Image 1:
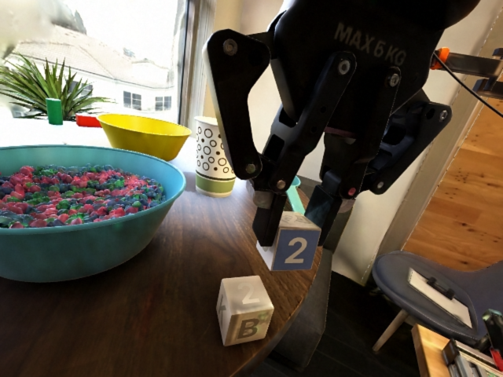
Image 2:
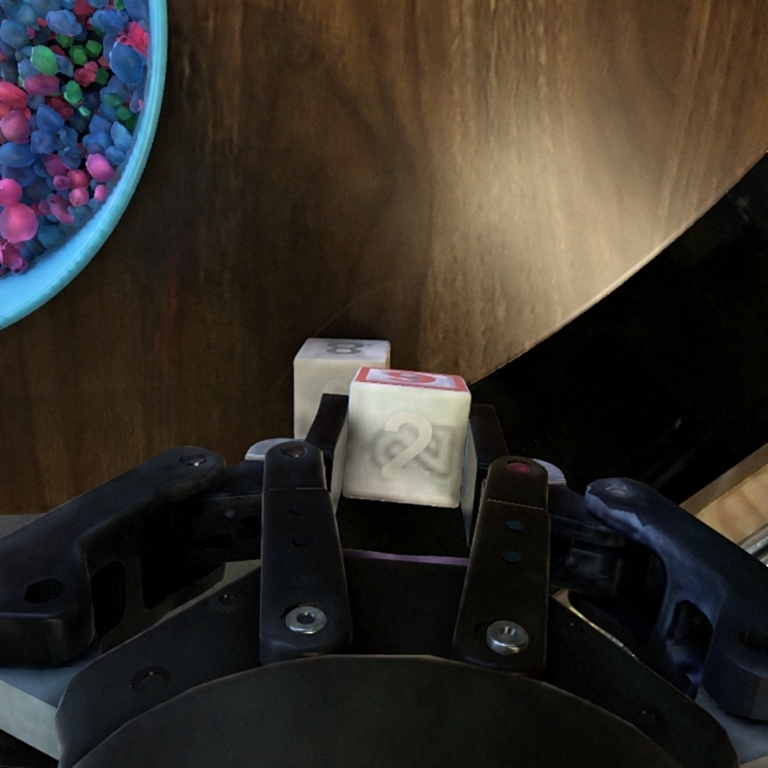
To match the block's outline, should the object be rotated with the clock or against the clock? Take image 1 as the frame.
against
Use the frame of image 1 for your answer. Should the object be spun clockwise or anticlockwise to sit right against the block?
anticlockwise
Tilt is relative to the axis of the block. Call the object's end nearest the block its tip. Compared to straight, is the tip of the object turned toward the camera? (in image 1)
Yes
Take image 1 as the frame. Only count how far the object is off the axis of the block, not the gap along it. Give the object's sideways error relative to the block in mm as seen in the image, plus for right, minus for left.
+16 mm
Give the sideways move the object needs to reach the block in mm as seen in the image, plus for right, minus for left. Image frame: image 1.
-16 mm
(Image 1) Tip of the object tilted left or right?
Right
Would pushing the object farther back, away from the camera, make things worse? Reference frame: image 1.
Yes
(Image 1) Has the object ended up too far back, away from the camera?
Yes
